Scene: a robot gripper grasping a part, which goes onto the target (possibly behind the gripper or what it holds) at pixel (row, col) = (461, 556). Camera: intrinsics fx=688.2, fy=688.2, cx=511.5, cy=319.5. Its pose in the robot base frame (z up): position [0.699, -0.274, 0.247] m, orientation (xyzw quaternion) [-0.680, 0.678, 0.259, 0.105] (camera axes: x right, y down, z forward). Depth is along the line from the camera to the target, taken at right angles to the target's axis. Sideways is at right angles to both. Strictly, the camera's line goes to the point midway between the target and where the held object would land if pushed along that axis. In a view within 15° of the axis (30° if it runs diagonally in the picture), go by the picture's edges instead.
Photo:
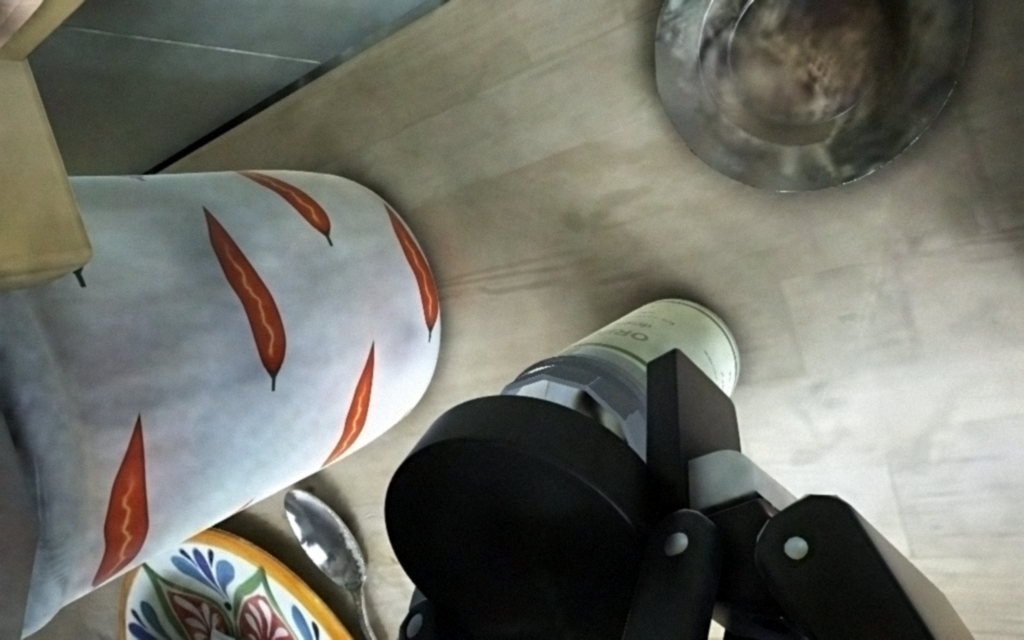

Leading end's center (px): (537, 507)
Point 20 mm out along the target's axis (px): (516, 495)
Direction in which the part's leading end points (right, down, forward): [0.36, -0.45, 0.82]
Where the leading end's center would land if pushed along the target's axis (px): (609, 438)
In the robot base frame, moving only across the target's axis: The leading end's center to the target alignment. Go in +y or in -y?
+y
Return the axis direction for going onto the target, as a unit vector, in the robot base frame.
[0.00, 0.00, -1.00]
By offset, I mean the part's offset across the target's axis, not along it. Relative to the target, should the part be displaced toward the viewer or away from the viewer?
Away from the viewer
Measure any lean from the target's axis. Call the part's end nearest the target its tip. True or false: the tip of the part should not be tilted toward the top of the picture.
True
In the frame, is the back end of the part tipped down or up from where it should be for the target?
down
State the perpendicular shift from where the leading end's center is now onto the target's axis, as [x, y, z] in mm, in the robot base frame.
[-8.1, 14.2, 0.0]
